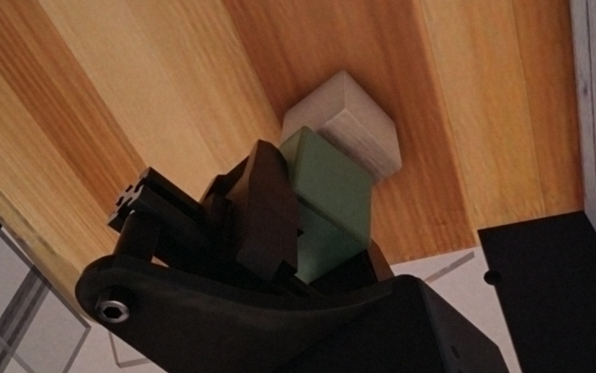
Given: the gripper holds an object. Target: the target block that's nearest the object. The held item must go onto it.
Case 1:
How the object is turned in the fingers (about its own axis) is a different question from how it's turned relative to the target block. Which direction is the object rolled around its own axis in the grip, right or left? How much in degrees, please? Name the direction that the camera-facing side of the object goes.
6° left
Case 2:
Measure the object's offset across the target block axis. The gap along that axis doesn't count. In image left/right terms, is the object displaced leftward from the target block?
Yes
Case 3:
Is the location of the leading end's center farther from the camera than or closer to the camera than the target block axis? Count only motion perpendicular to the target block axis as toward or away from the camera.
closer
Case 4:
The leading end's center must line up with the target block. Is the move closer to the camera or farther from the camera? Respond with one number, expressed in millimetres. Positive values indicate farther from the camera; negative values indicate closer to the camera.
+1.7
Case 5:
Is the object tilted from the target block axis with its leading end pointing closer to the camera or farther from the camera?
closer
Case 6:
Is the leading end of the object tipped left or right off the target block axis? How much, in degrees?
4° right
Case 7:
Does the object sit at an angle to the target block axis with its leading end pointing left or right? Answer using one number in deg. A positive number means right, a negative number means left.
+4
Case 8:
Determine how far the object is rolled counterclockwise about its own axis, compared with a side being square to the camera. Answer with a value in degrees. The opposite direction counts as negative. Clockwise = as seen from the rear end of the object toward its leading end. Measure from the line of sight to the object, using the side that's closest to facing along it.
-34
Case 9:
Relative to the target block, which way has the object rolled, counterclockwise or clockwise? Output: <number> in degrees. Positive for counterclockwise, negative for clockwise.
+6
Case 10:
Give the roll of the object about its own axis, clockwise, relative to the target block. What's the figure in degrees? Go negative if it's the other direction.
-6
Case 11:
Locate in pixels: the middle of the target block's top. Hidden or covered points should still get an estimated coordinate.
(340, 163)
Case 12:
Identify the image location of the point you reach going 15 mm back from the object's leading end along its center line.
(302, 208)
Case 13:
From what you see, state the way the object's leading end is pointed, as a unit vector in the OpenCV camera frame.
[0.11, -0.62, 0.78]
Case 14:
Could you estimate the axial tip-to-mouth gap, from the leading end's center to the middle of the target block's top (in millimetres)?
8.7
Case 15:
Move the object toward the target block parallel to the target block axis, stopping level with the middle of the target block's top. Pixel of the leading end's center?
(309, 158)
